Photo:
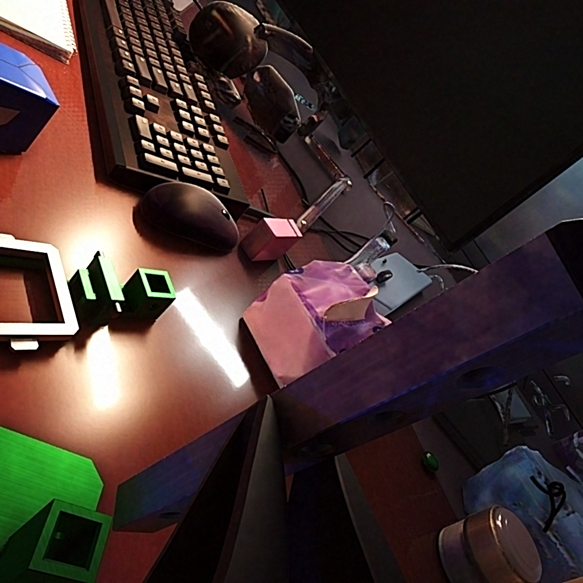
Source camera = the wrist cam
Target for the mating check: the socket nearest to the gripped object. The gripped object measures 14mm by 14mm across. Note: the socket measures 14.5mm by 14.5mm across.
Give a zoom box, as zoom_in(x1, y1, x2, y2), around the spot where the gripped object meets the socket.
zoom_in(0, 303, 280, 583)
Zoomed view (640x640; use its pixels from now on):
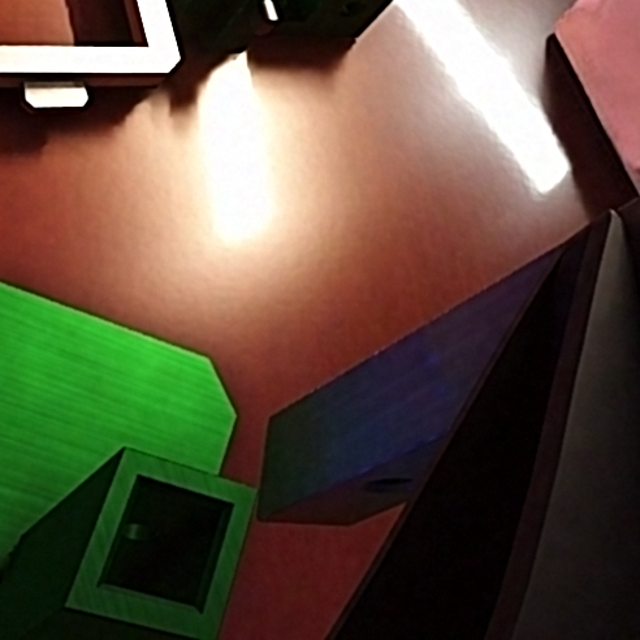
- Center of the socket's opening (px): (169, 543)
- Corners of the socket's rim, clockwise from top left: (139, 478), (230, 506), (199, 609), (101, 584)
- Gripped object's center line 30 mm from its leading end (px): (406, 422)
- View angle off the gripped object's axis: 27°

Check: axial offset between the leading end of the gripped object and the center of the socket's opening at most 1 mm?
No
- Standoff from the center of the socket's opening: 32.9 mm
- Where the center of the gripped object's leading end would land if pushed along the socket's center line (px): (199, 546)

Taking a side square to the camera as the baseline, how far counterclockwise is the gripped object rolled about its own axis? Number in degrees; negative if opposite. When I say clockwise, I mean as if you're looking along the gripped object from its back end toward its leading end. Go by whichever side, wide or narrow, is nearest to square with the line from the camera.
-28

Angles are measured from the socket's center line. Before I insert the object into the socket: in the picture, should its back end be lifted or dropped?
Lifted

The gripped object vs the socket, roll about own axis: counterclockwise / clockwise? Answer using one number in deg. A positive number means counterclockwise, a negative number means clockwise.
12

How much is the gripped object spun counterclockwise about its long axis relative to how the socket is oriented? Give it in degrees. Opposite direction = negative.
12
